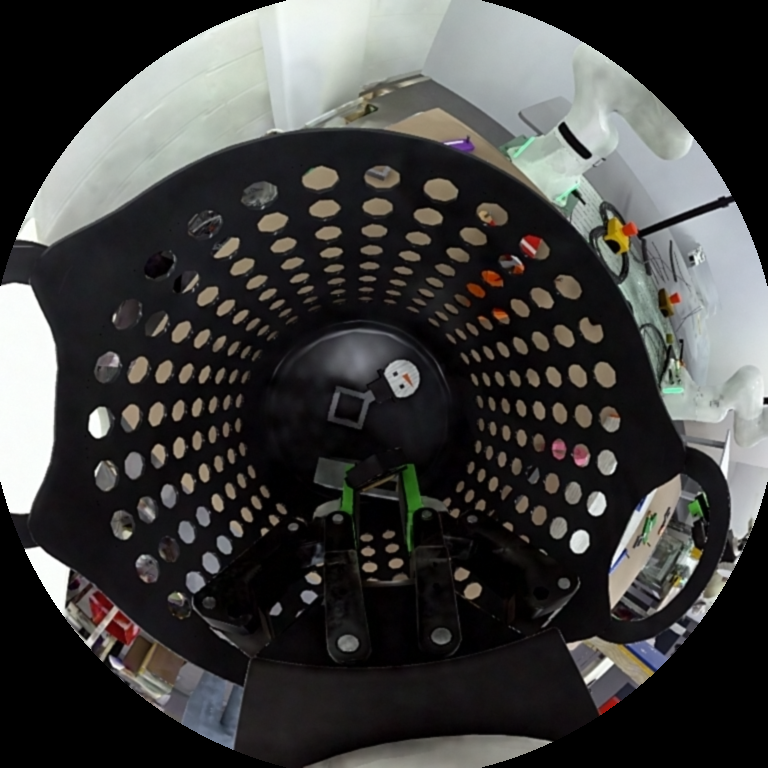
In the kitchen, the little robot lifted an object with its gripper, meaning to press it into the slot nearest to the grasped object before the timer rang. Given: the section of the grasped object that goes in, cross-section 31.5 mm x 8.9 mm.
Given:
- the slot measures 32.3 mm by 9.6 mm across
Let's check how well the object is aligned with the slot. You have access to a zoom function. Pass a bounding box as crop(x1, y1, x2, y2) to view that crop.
crop(330, 440, 430, 540)
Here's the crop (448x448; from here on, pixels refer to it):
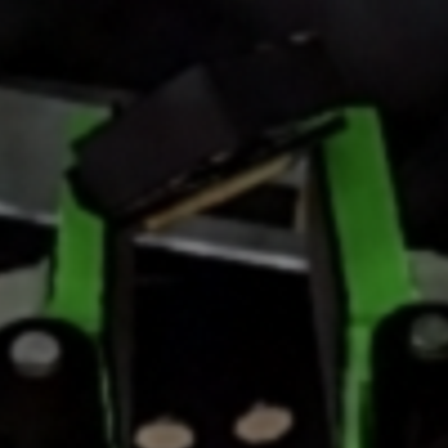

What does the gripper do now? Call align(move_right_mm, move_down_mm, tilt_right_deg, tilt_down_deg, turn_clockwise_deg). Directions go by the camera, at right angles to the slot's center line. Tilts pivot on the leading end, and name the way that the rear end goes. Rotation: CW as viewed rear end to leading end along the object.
align(0.5, -0.2, -1, 1, 35)

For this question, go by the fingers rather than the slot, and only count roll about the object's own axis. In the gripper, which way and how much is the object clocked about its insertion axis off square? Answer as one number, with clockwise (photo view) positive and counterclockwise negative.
-23°
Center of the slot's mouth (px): [204, 183]
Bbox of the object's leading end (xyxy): [102, 113, 299, 243]
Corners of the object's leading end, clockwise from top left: [102, 190], [274, 113], [299, 164], [126, 243]
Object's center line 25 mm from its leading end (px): [205, 157]
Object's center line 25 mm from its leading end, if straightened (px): [204, 159]
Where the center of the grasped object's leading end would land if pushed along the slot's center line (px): [200, 184]
